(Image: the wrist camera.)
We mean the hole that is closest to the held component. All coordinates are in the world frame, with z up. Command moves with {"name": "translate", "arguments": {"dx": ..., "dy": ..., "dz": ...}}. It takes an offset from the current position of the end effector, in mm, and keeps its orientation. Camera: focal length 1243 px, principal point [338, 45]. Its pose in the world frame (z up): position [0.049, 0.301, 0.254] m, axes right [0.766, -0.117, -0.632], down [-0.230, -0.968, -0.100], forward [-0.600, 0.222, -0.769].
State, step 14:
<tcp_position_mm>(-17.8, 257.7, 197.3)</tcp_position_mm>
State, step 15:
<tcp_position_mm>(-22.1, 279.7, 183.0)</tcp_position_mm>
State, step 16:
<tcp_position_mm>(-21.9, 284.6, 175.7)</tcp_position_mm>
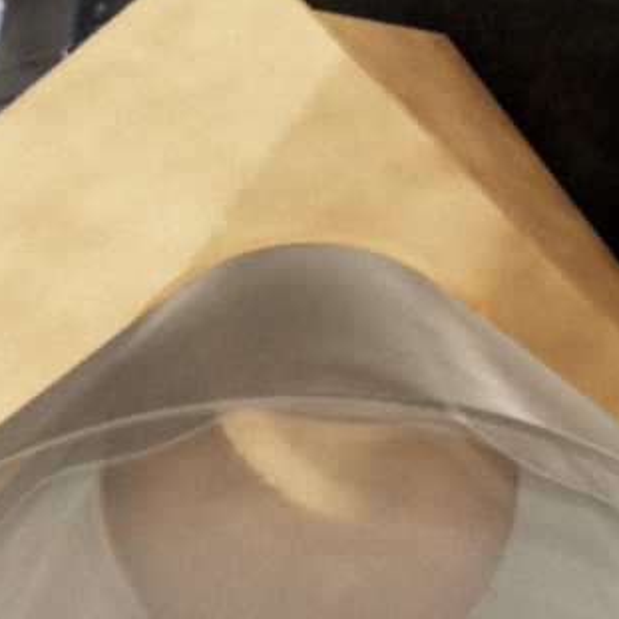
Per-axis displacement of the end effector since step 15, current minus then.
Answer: (0.2, 4.9, -7.3)
